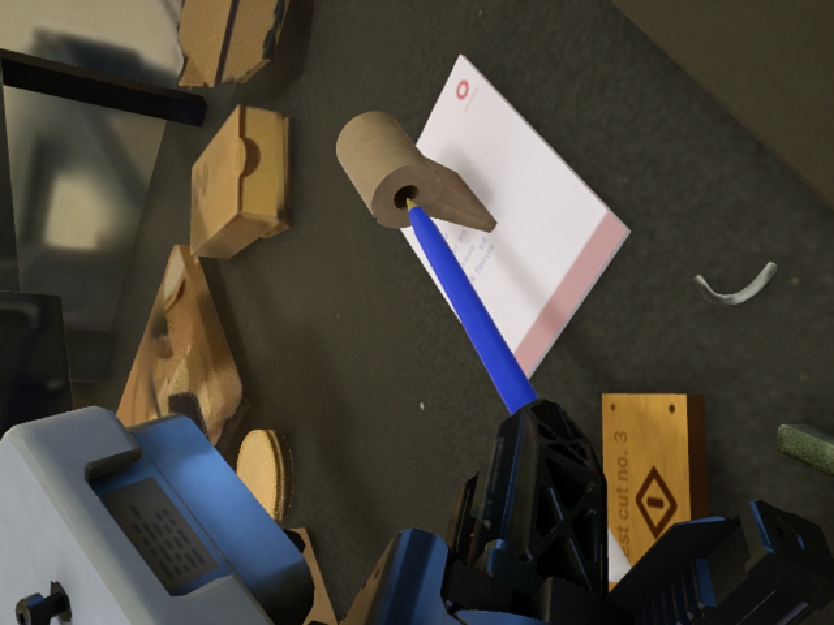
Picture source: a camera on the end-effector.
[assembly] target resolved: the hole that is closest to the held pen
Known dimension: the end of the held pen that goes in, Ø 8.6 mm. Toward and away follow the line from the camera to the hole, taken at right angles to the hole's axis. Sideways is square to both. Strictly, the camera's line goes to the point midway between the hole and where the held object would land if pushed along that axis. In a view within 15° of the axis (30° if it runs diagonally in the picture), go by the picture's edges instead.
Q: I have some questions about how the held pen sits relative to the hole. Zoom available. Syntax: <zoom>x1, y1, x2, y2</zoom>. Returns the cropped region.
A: <zoom>340, 140, 480, 280</zoom>
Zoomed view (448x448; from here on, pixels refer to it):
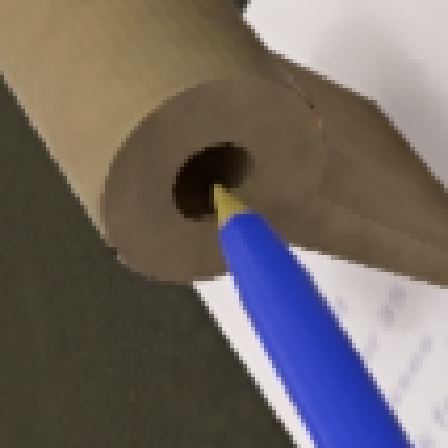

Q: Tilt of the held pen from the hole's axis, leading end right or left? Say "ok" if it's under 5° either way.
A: ok

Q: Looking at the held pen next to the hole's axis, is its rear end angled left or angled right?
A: Left

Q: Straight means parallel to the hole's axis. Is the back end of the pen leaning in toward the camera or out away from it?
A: toward

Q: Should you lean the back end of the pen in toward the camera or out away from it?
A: away

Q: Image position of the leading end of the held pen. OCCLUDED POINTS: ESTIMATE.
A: [216, 188]

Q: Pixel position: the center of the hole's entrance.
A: [215, 182]

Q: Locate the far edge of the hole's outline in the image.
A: [235, 211]

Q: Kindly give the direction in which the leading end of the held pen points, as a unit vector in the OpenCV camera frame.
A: [-0.30, -0.63, 0.72]

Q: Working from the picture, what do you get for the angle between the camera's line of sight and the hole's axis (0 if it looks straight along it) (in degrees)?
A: 41

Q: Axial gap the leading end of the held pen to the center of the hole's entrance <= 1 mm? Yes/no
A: Yes

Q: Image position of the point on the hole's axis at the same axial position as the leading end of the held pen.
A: [217, 186]

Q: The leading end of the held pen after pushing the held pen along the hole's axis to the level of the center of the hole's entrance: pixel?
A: [214, 184]

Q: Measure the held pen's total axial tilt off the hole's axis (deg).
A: 6
